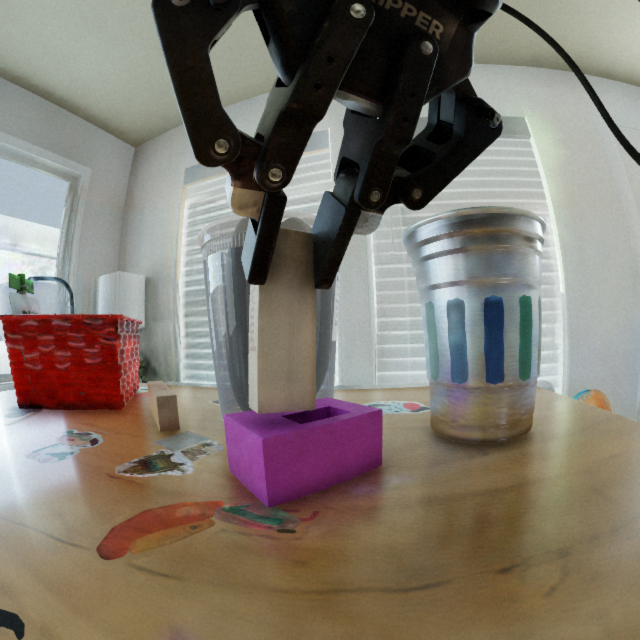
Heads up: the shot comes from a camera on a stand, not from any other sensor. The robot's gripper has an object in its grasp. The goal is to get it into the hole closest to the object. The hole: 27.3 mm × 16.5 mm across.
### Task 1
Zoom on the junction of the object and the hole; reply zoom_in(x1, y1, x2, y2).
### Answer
zoom_in(70, 210, 390, 530)
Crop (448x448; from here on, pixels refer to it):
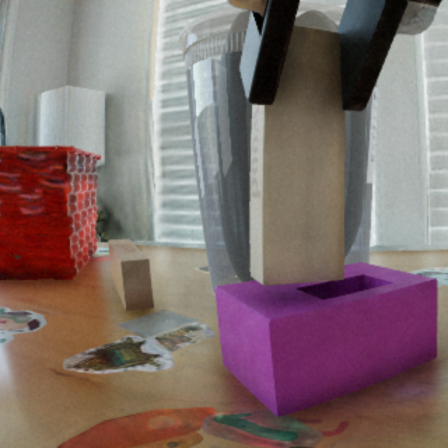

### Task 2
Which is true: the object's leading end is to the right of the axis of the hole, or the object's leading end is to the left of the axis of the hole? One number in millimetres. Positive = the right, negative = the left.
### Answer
-14.9

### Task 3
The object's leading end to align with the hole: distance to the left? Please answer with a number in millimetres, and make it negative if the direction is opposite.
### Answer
-14.9

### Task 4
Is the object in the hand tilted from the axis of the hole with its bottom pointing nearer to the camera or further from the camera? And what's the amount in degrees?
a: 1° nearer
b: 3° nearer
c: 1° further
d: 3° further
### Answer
b

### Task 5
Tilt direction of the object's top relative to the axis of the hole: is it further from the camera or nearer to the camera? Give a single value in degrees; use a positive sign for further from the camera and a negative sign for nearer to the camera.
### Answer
3

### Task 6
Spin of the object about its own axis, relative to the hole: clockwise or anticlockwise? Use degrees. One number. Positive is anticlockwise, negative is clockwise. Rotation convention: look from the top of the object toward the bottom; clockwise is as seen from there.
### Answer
-9

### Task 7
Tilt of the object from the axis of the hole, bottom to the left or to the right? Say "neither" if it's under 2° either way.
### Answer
left

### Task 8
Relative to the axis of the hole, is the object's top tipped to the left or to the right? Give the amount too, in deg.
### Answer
right, 2°

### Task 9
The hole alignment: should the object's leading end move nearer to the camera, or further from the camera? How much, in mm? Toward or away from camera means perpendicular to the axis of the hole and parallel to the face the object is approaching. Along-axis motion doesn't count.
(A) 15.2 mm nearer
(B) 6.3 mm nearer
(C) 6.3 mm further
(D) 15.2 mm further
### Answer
C

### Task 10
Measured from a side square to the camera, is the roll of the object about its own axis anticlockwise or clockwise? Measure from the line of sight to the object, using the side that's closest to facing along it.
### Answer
anticlockwise
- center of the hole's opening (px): (345, 286)
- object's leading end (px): (296, 278)
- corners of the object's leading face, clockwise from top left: (250, 276), (325, 272), (345, 280), (263, 286)
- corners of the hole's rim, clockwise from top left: (294, 288), (362, 274), (394, 282), (323, 299)
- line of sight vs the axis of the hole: 75°
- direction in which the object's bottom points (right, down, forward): [0.00, 1.00, -0.09]
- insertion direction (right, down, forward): [0.04, 1.00, -0.04]
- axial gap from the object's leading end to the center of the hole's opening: 4.6 mm
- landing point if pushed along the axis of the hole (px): (297, 293)
